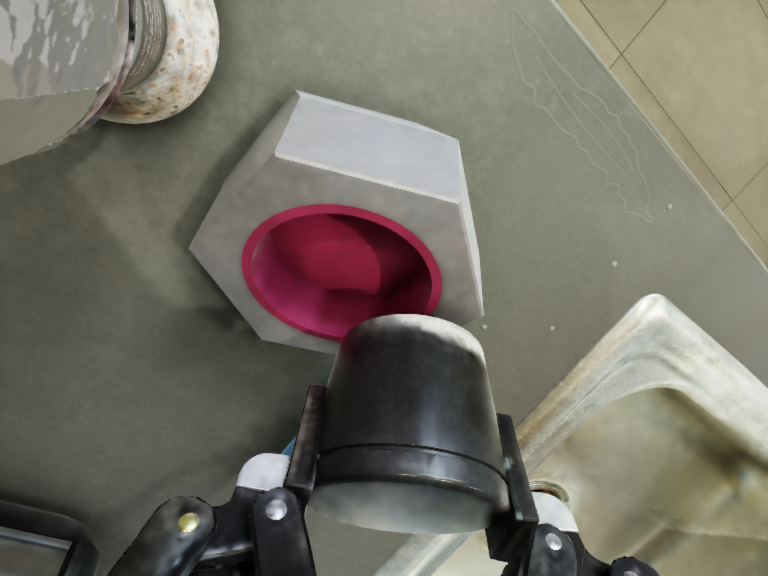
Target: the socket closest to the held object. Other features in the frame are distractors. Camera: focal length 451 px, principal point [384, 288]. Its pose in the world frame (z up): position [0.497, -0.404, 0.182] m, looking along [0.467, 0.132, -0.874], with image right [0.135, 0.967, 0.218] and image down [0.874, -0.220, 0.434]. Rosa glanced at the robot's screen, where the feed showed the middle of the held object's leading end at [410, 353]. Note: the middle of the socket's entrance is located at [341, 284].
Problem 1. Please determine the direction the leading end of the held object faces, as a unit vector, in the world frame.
[-0.37, 0.35, -0.86]
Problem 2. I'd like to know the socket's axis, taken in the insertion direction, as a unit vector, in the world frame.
[-0.32, 0.34, -0.88]
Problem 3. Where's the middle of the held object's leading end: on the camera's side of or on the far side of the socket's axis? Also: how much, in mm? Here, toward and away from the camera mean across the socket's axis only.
far side, 25.2 mm
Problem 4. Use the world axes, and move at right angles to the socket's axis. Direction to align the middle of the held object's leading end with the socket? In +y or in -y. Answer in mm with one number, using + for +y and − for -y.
-21.0
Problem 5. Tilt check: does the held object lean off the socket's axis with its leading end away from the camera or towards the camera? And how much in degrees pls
towards, 3 degrees
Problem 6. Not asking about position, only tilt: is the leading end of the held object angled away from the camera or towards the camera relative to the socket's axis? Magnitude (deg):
towards, 3 degrees
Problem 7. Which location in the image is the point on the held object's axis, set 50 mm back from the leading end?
[400, 505]
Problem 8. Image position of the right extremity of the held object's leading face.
[481, 363]
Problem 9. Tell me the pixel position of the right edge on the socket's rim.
[430, 295]
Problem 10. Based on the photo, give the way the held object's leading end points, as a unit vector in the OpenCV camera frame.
[0.10, -0.77, 0.63]
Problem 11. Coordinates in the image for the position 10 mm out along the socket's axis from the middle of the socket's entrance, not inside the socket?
[336, 308]
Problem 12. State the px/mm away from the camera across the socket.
2.1
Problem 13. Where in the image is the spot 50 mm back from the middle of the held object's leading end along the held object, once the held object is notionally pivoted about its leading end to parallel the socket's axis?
[402, 503]
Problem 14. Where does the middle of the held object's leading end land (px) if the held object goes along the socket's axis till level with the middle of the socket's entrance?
[411, 339]
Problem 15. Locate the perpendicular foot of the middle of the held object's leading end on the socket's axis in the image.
[338, 299]
